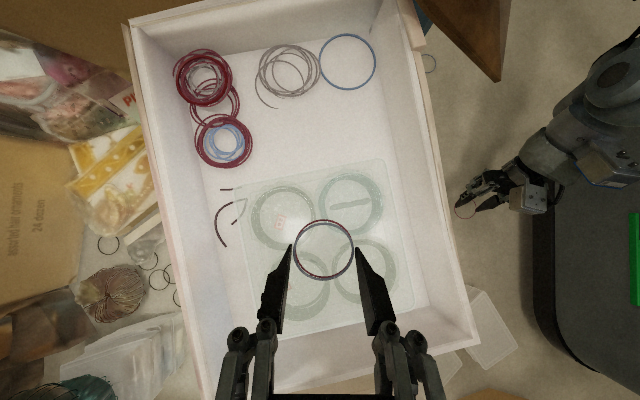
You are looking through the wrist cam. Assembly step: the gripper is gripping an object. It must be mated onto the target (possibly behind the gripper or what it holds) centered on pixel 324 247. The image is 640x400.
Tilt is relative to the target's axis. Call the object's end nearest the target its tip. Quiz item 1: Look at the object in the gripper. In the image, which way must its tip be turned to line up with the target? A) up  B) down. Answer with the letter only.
B

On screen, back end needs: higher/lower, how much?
Higher, 11°

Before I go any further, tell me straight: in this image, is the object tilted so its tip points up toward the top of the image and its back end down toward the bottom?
Yes

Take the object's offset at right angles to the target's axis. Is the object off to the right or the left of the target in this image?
The left
